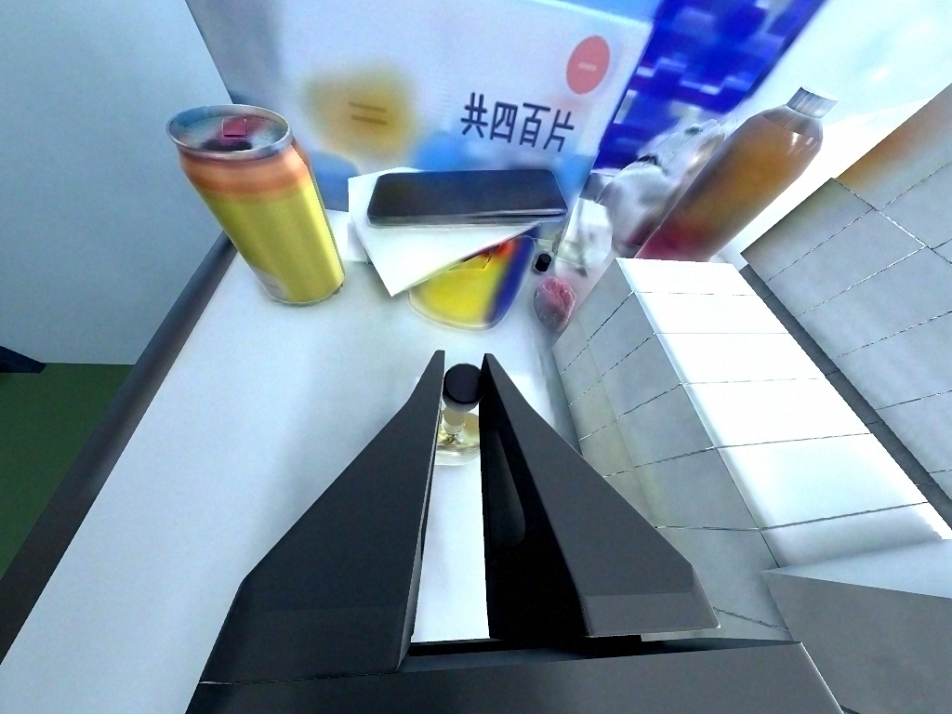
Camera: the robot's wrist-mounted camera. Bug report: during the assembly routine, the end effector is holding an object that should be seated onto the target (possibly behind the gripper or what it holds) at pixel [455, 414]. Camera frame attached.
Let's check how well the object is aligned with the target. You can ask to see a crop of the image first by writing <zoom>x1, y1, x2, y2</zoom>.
<zoom>400, 340, 510, 450</zoom>
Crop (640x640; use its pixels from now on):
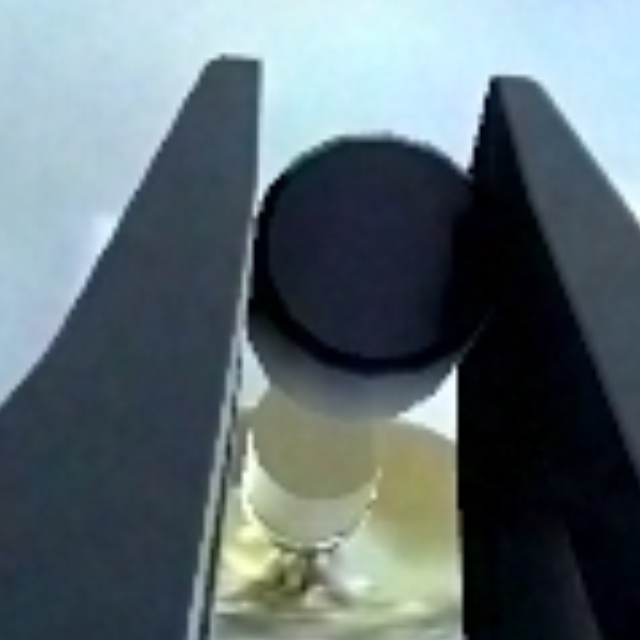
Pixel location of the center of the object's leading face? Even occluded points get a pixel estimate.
(357,308)
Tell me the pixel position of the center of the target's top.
(321,431)
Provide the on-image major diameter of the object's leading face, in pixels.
229
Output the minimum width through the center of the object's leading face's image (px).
220
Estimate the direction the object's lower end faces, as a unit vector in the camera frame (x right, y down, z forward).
[-0.14, 0.38, 0.91]
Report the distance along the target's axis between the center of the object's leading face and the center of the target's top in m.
0.0293 m
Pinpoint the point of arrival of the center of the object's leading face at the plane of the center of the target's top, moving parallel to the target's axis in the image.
(320,453)
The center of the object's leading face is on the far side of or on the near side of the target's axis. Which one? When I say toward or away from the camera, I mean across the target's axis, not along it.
near side
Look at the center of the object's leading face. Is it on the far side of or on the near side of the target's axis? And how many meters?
0.0018 m to the near side
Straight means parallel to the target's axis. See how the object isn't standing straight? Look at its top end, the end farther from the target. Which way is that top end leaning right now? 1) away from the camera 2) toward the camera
2
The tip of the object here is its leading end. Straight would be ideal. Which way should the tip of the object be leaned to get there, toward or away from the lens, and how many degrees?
Toward the lens, 8°
